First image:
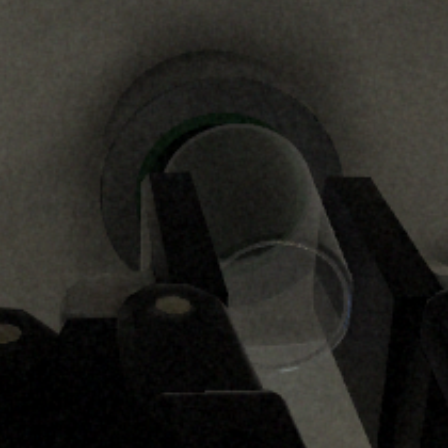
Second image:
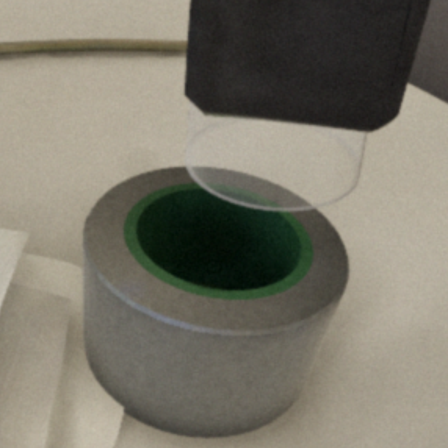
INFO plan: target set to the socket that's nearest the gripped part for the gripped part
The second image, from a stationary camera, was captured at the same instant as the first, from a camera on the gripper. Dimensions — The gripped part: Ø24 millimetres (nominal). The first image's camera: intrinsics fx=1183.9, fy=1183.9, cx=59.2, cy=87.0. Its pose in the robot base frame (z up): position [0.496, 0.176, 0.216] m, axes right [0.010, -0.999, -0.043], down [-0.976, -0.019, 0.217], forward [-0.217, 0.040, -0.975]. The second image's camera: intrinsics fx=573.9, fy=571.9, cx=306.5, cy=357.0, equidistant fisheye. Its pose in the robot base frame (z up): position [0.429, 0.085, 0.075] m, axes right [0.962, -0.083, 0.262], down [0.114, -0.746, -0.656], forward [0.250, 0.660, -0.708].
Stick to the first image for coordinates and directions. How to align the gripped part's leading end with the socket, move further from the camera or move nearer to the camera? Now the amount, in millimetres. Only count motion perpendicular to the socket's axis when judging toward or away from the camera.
Further, 4 mm
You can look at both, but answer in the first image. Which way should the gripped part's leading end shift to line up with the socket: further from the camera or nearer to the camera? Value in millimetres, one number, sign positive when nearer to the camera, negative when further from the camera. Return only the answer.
-4
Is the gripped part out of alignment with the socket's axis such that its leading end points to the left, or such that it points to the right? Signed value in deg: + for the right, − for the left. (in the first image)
-1
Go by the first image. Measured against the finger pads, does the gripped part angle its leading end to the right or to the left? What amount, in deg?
0°
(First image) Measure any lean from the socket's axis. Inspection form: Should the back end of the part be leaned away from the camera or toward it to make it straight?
The back end should be leaned 8° toward the camera.
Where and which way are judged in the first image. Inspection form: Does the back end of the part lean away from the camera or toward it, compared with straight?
The back end leans 8° away from the camera.
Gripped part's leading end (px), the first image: [235, 194]
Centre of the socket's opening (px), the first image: [221, 196]
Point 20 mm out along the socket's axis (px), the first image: [233, 236]
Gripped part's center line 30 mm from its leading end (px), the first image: [270, 291]
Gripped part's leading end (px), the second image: [273, 159]
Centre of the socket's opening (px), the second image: [220, 234]
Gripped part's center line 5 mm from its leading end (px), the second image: [277, 128]
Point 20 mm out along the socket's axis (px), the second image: [247, 115]
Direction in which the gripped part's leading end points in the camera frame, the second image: [-0.14, 0.62, 0.77]
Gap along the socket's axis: 14 mm
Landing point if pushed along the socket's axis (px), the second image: [251, 241]
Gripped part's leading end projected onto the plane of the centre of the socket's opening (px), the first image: [226, 168]
